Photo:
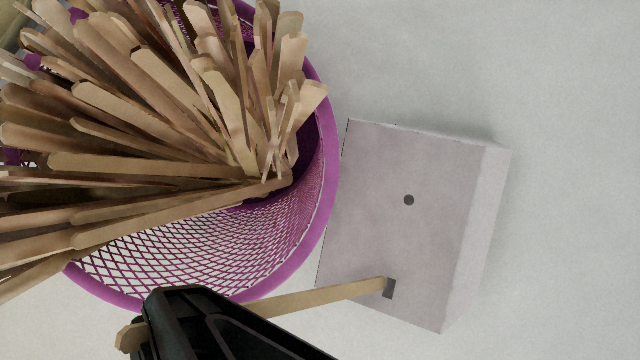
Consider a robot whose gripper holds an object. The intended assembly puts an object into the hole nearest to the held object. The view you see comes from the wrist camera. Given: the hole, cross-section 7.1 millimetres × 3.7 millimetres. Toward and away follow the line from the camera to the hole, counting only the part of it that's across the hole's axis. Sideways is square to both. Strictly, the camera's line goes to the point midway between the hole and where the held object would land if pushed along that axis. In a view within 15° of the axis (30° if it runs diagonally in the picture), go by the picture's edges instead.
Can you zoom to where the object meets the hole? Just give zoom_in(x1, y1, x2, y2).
zoom_in(320, 250, 420, 350)
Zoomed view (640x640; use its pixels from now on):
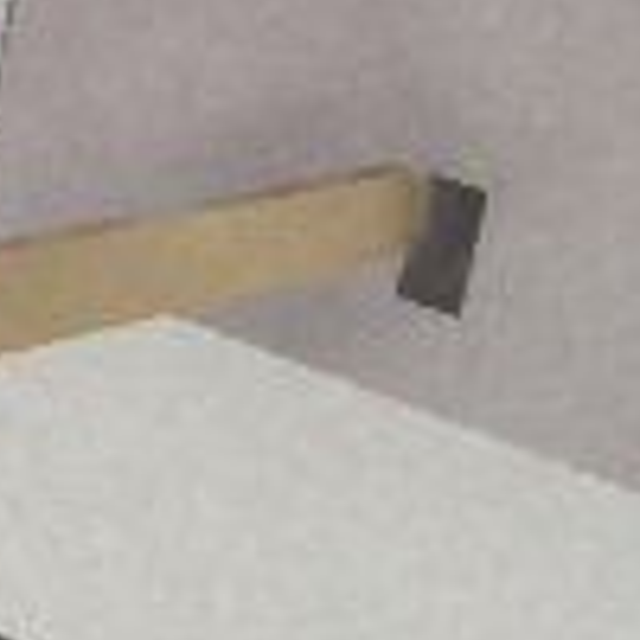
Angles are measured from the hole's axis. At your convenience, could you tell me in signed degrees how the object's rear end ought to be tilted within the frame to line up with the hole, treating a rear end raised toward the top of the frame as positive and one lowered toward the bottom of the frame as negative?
-5.9°
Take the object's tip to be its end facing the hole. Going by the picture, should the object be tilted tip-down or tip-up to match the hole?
tip-up
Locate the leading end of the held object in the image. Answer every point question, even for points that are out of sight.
[406, 207]
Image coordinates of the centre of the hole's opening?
[441, 244]
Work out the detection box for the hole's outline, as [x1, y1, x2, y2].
[395, 169, 488, 319]
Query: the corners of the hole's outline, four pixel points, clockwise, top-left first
[423, 169], [488, 191], [459, 319], [395, 296]
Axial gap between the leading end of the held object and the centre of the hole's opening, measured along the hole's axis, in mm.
2.5 mm
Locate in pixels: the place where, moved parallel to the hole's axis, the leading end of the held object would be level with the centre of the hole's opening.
[423, 198]
